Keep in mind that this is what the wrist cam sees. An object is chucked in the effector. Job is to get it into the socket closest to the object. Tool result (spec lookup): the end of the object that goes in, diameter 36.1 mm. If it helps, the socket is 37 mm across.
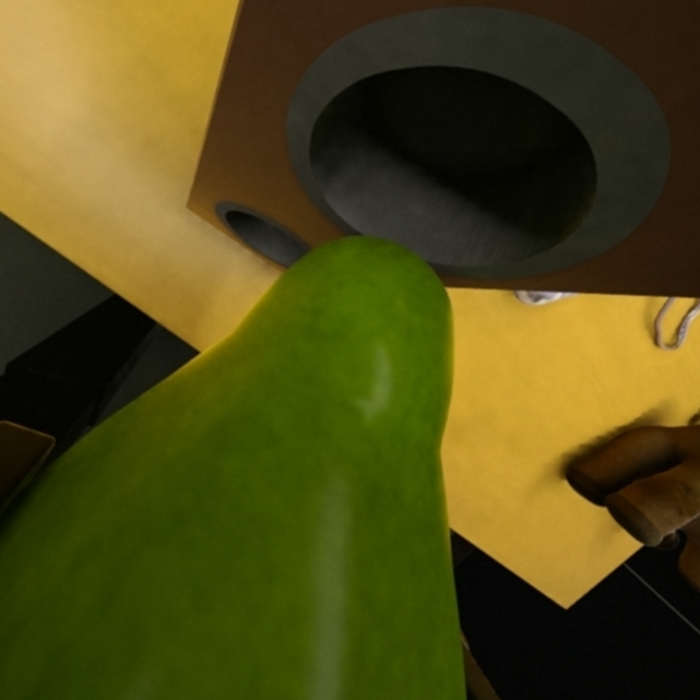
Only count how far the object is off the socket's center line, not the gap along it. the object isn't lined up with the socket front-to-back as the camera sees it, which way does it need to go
forward, toward the camera
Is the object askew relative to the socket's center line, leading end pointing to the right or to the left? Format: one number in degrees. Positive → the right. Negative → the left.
0
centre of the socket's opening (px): [417, 199]
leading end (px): [390, 253]
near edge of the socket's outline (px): [482, 70]
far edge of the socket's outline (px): [392, 250]
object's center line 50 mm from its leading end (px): [262, 515]
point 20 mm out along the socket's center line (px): [359, 316]
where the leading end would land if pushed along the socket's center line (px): [397, 239]
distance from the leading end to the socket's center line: 13.4 mm
